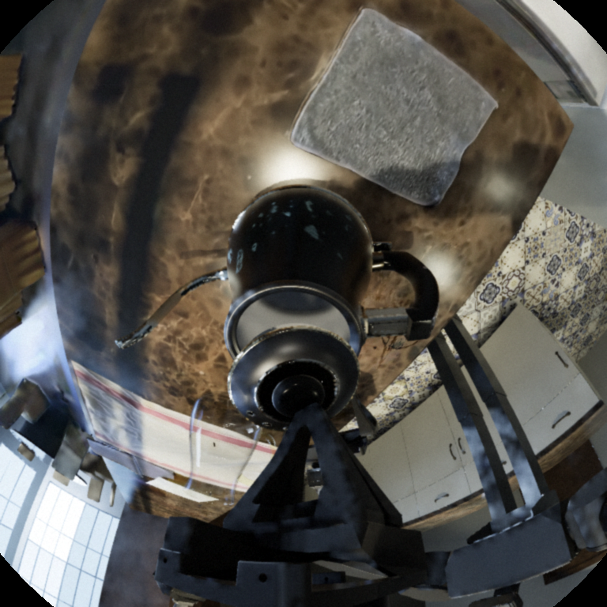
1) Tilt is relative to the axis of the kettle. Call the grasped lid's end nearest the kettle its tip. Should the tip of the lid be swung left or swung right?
It should be swung right.
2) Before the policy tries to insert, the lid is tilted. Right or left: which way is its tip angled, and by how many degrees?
Left, 11 degrees
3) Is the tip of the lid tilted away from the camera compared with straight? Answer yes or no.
yes
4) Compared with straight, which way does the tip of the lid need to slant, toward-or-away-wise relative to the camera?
Toward the camera
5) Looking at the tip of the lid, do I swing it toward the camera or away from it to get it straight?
Toward
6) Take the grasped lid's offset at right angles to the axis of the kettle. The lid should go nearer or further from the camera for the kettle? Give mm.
Nearer, 9.5 mm.
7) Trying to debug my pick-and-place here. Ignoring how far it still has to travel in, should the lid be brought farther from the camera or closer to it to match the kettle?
Closer
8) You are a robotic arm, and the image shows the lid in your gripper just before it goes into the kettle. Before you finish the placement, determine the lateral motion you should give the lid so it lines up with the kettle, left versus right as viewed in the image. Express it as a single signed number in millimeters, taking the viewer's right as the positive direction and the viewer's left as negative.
-1.1 mm
